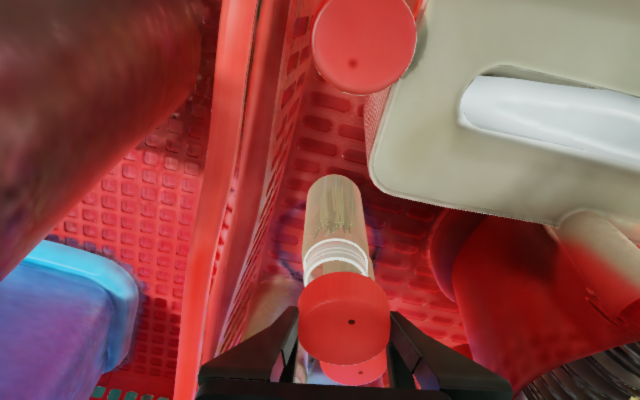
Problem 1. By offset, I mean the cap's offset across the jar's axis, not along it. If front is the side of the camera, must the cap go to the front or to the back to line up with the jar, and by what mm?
To the back, 9 mm.
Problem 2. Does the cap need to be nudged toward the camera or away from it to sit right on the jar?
Away from it
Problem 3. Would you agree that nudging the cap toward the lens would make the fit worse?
Yes
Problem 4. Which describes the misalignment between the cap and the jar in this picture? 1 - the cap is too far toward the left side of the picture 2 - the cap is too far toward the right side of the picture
2
